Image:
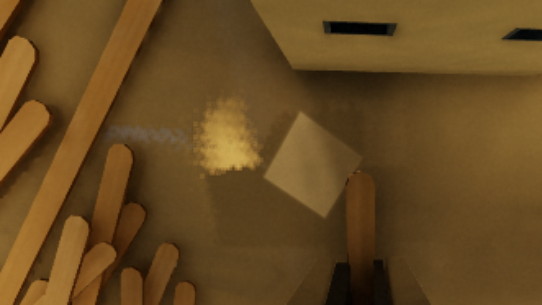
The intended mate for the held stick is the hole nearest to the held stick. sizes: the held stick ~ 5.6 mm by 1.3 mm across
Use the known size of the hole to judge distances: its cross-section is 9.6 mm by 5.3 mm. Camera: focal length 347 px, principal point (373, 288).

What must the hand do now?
Roll the held stick 9° counterclockwise, as seen from its rear end. Then slide it straight in.
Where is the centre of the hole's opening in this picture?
(359, 28)
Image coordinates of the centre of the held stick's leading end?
(359, 170)
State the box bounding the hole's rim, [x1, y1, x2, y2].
[329, 22, 390, 34]
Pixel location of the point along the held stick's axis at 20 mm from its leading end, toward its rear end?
(361, 271)
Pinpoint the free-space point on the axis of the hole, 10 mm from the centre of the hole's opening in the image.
(359, 98)
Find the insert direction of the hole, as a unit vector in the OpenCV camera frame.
[0.01, -0.93, -0.37]
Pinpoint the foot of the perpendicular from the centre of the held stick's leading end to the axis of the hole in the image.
(360, 170)
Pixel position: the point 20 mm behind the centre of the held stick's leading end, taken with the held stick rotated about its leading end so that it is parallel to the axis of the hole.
(360, 272)
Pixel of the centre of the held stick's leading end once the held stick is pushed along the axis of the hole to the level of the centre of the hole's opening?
(359, 29)
